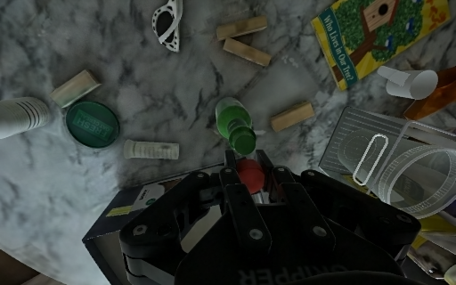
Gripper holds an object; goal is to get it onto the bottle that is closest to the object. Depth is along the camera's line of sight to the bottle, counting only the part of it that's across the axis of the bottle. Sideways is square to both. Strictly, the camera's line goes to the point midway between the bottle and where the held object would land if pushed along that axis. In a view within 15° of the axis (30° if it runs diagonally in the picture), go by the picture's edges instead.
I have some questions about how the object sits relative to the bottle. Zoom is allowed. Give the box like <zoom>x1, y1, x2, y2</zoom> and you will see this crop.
<zoom>210, 110, 310, 210</zoom>
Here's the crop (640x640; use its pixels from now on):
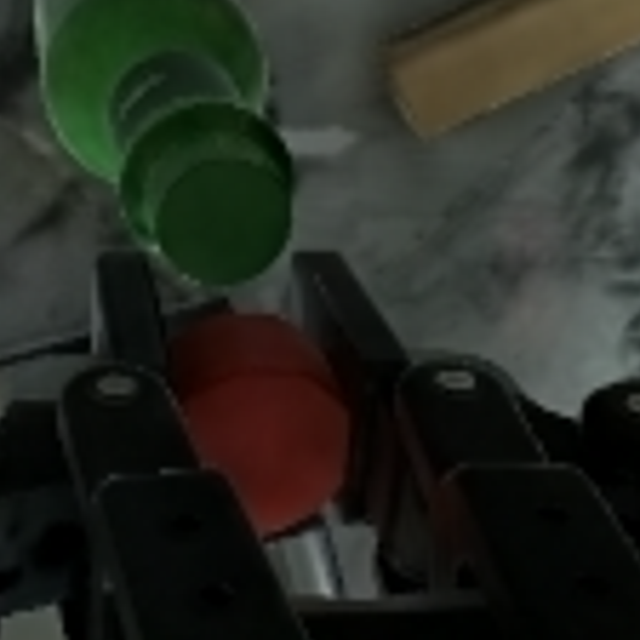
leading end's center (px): (236, 392)
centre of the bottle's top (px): (224, 224)
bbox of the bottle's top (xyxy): [156, 158, 292, 287]
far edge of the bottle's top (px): (247, 283)
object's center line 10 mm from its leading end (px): (251, 434)
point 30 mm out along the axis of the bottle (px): (264, 314)
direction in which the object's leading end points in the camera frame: [-0.09, -0.36, 0.93]
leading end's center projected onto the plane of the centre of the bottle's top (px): (203, 297)
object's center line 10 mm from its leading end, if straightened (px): (251, 434)
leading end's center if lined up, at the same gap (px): (262, 309)
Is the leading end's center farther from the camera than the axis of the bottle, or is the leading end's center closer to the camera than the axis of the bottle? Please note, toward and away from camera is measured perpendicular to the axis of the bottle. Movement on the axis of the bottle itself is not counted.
farther
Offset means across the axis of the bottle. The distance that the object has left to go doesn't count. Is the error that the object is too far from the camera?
Yes
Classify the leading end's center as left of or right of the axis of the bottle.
left
